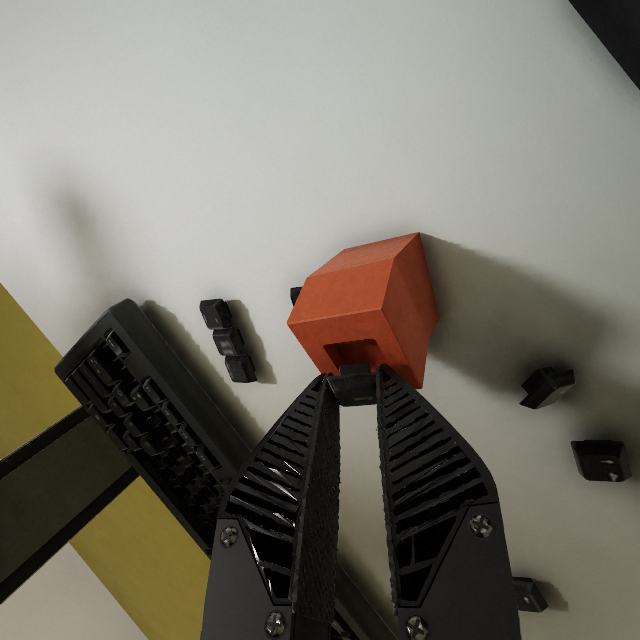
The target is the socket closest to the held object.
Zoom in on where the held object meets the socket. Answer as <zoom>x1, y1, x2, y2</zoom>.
<zoom>290, 310, 420, 440</zoom>
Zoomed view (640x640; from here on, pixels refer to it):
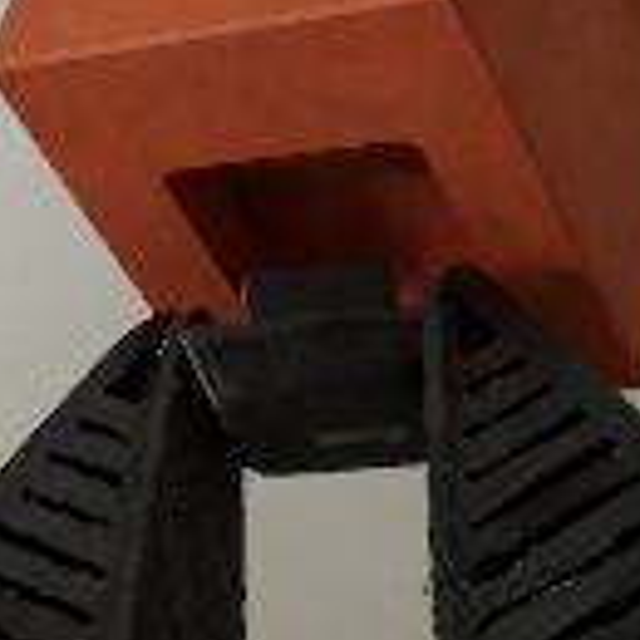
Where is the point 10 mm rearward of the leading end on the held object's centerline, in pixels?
(333, 432)
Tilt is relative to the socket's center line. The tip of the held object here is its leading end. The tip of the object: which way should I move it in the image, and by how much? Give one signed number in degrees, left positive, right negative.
-16°
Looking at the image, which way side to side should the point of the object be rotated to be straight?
Right
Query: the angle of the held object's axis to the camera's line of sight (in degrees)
65°
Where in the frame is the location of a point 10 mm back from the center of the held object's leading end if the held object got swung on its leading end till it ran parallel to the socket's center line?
(294, 414)
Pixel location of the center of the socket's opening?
(338, 250)
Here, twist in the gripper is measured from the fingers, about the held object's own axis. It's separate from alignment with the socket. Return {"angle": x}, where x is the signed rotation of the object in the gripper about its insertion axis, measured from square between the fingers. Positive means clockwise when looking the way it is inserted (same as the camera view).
{"angle": 9}
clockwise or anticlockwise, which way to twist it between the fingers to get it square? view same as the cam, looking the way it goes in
anticlockwise
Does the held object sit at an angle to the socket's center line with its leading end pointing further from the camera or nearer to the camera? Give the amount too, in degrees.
Nearer, 10°
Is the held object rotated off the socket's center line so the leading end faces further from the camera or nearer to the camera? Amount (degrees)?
Nearer, 10°
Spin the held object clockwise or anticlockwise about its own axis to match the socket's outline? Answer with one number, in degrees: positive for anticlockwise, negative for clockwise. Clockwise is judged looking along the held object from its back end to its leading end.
17
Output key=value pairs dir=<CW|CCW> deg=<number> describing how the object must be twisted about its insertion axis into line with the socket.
dir=CCW deg=17
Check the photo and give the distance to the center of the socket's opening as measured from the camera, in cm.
15.0 cm
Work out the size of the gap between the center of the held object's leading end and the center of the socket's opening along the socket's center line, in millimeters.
4 mm
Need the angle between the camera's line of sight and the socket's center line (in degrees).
52°
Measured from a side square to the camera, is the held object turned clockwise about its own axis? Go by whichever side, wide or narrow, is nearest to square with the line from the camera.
No
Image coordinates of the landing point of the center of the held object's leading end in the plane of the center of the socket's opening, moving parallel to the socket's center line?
(337, 254)
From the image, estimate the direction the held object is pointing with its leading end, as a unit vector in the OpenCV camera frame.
[-0.01, -0.85, 0.53]
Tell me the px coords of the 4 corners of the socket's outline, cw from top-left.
(155, 172), (415, 138), (518, 327), (270, 347)
